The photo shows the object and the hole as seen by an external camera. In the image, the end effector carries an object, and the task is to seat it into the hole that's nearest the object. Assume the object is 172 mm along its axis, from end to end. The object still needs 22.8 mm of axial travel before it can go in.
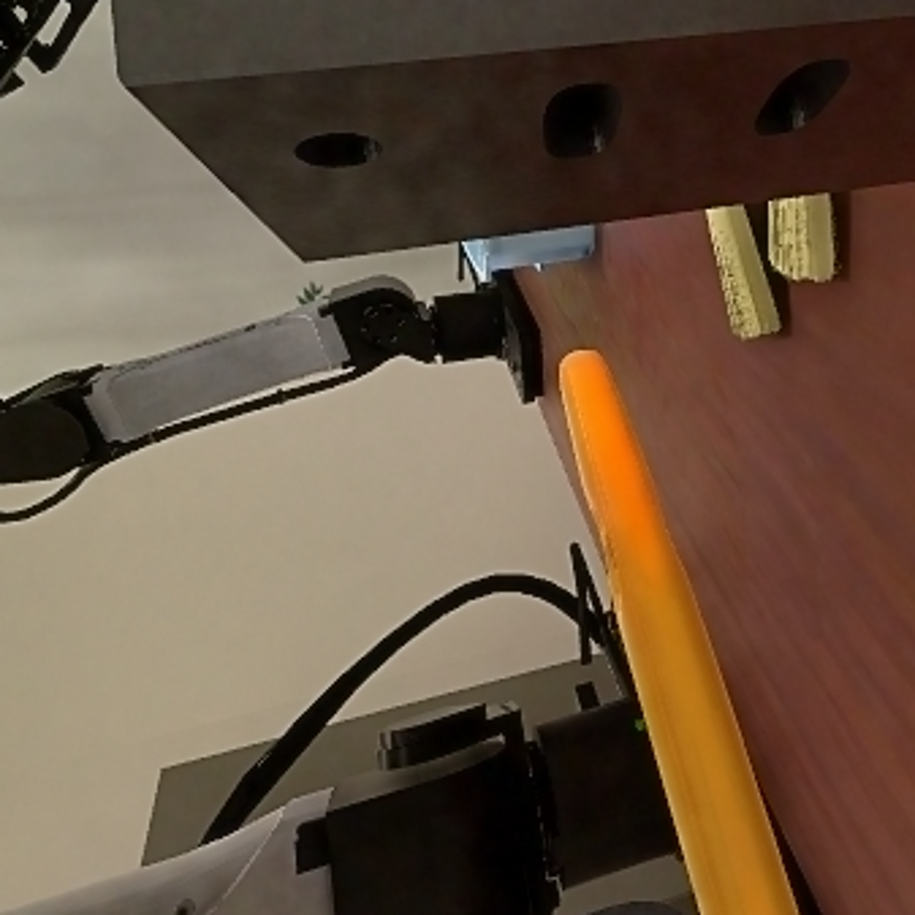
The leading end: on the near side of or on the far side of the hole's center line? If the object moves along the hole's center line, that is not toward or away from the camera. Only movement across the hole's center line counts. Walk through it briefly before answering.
Leading end at (576, 351), hole at (581, 124)
Gap along the axis ≈ 22.8 mm
Pushed straight in, it lands at (534, 111)
Its miss has a component of 20.0 px to the near side
Scale that way ≈ 4.44 px/mm
Offset = 20.0 / 4.44 = 4.5 mm
Answer: Near side
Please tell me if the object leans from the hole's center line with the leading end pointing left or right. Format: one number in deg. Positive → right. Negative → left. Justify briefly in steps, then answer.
Leading end at (576, 351)
30 mm back along its center line: (681, 694)
If it were straight, that would be at (638, 705)
The difference has a component of 44.0 px right
At about 12.09 px/mm, that's 44.0 / 12.09 = 3.6 mm
Its back end leans asin(3.6 / 30) = 7° that way, so its leading end points left
Answer: -7
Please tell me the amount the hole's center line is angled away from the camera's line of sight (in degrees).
67 degrees
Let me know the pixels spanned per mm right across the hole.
10.1
